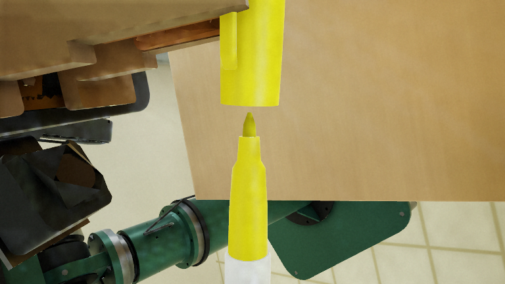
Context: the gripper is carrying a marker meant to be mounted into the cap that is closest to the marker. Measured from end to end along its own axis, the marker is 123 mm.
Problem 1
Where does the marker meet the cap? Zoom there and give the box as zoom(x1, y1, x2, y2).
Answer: zoom(180, 60, 330, 210)
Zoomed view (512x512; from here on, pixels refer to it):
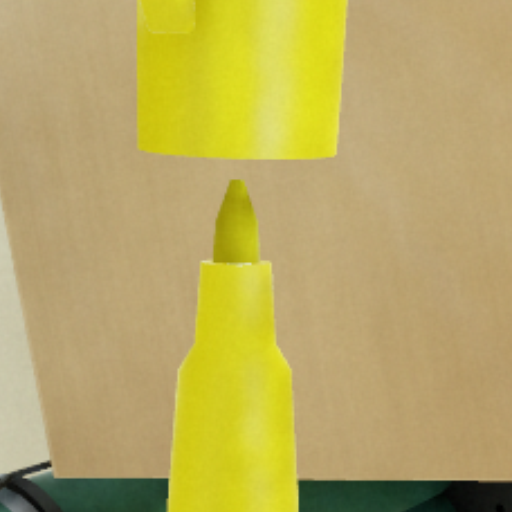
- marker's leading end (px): x=237, y=179
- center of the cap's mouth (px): x=236, y=150
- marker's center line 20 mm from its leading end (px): x=233, y=448
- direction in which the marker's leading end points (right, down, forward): [0.01, -0.99, -0.10]
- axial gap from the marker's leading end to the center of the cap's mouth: 2.5 mm
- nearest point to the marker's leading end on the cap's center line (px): x=235, y=188
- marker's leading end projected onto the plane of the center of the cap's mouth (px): x=238, y=144
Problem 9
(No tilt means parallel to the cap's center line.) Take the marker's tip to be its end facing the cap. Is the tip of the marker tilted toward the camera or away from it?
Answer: away
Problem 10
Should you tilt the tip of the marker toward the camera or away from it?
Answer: toward
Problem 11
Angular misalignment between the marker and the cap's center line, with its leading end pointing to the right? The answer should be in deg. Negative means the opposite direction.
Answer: -1
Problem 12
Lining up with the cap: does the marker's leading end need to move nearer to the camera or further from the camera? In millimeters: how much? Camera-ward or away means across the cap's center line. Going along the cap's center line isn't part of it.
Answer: nearer, 6.1 mm
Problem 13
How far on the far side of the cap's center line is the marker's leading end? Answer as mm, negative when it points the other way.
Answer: 6.1
